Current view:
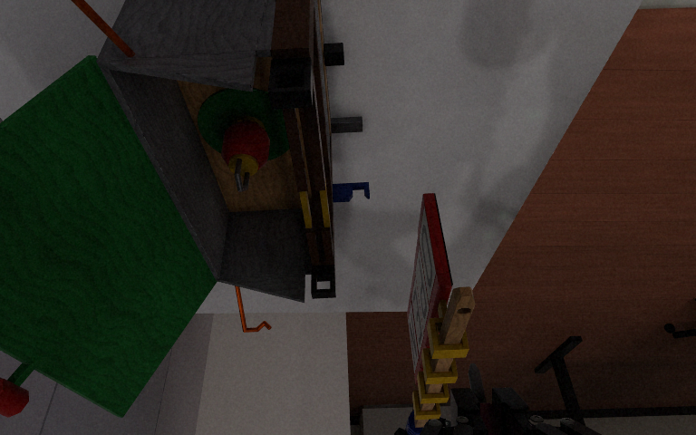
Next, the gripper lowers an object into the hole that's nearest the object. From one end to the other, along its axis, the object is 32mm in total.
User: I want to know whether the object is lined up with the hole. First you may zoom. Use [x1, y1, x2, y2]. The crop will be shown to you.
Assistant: [350, 235, 550, 435]
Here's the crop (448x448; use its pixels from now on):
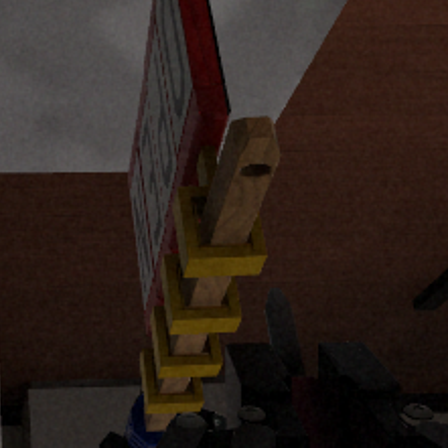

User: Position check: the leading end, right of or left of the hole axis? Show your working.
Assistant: Leading end at [274, 288], hole at [254, 170]
Gap along the axis ≈ 25.2 mm
Pushed straight in, it lands at [250, 170]
Its miss has a component of 4.2 px left
Scale that way ≈ 4.83 px/mm
Offset = 4.2 / 4.83 = 0.9 mm
Answer: Left
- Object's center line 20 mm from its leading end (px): [294, 393]
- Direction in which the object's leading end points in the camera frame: [0.00, -0.75, 0.67]
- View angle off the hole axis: 66 deg
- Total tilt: 5 deg
